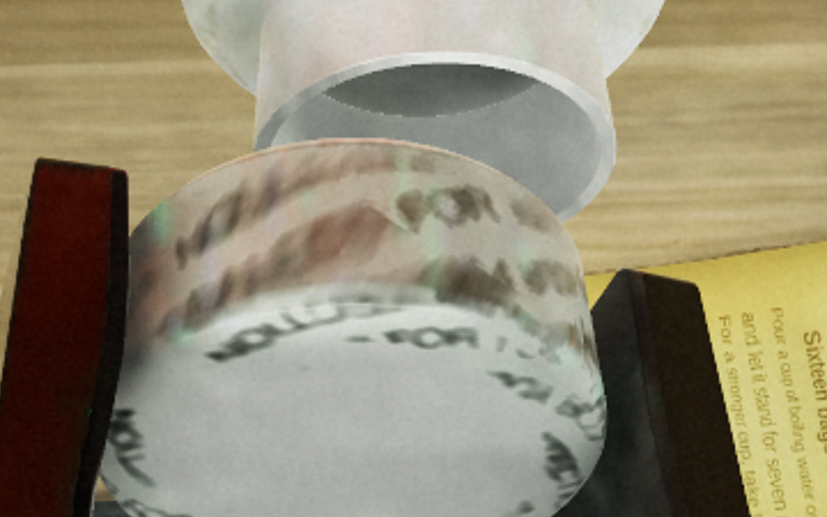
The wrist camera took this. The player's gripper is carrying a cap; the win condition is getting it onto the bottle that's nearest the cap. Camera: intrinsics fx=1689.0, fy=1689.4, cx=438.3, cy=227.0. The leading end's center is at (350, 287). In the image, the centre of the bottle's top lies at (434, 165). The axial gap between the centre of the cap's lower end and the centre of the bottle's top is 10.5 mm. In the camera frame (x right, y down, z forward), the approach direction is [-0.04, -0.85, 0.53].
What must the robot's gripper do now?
Swing the cap's rear end 9° farther from the camera, pivoting on its leading end. Move the cap 7.5 mm right and 2.1 mm closer to the camera. Then slide it straight on.
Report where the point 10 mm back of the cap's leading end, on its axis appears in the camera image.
(353, 386)
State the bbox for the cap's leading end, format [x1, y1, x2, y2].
[115, 127, 579, 419]
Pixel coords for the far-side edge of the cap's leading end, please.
(359, 419)
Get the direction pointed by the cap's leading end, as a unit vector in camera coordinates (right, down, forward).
[-0.06, -0.76, 0.65]
